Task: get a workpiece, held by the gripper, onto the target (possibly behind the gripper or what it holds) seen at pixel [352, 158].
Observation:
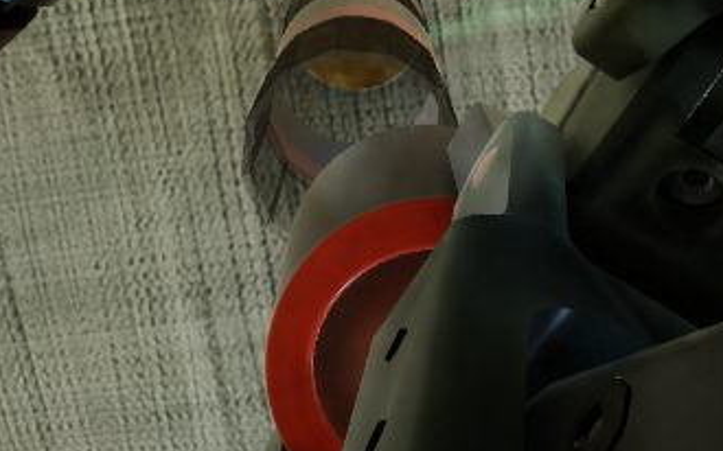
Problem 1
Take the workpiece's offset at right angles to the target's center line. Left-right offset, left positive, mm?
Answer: -10.0 mm
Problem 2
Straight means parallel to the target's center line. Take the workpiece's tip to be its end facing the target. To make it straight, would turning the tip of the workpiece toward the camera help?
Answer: Yes
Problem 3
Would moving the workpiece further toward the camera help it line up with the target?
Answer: Yes
